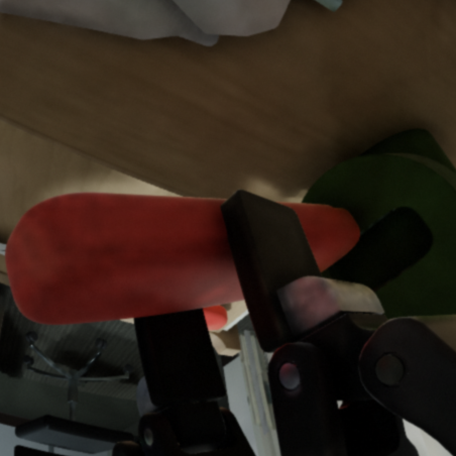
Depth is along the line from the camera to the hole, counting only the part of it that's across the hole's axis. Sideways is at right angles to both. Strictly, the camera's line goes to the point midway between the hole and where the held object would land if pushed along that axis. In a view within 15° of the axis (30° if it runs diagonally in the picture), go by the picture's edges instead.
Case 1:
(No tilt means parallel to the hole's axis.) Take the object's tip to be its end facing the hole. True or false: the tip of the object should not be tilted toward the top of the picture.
False
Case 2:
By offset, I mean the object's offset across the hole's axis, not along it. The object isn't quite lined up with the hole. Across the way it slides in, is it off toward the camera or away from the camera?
away
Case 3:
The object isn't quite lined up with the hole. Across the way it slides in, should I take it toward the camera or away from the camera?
toward
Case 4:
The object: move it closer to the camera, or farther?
Closer
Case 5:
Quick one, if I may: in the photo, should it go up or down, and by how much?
Down, 13.9 mm
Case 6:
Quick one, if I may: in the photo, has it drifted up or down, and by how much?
Up, 13.9 mm
